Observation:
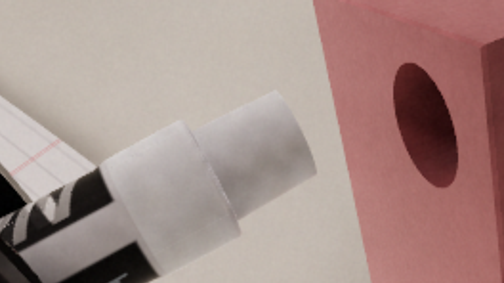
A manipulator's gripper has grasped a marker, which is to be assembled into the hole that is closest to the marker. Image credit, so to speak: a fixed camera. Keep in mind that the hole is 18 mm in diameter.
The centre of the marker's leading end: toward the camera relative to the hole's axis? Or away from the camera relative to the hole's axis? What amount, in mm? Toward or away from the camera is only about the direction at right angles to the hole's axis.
Toward, 5 mm
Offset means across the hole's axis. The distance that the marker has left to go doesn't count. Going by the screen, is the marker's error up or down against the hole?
The error is up on the screen.
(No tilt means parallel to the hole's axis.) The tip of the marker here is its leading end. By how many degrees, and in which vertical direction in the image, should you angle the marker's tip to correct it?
7° down
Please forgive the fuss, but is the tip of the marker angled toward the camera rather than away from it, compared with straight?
Yes
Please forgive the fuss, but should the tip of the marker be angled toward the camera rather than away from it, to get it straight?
No
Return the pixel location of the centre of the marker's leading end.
(295, 133)
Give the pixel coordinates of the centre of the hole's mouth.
(423, 127)
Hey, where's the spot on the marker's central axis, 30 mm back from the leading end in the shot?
(93, 242)
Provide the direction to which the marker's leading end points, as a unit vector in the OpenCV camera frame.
[0.88, -0.47, -0.04]
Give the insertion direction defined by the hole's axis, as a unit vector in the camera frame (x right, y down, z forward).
[0.92, -0.38, 0.09]
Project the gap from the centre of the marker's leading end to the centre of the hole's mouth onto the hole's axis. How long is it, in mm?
19 mm
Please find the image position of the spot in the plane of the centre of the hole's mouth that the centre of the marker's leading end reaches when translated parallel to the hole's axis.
(425, 81)
